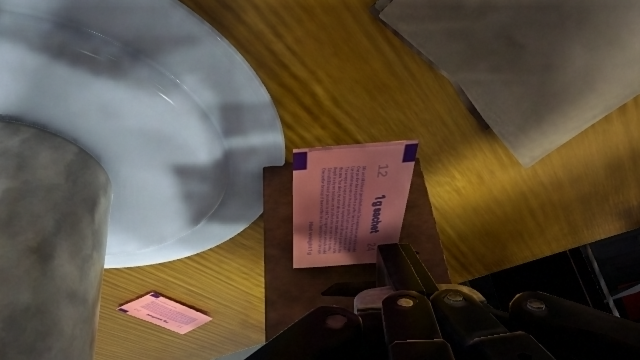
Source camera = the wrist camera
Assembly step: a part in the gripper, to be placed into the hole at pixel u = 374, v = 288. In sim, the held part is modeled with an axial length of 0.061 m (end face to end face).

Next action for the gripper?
Move the part 12.2 mm right. Then guide it straight in.
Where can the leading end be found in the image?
[344, 264]
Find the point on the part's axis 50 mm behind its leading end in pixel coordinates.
[354, 171]
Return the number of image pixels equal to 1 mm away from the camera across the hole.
2.5
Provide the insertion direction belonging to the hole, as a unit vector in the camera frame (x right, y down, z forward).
[-0.04, 0.60, 0.80]
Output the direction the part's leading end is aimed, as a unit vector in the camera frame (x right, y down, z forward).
[-0.02, 0.63, 0.77]
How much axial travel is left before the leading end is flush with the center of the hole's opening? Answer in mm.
10.2 mm
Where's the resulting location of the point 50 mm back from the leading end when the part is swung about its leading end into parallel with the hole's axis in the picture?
[359, 177]
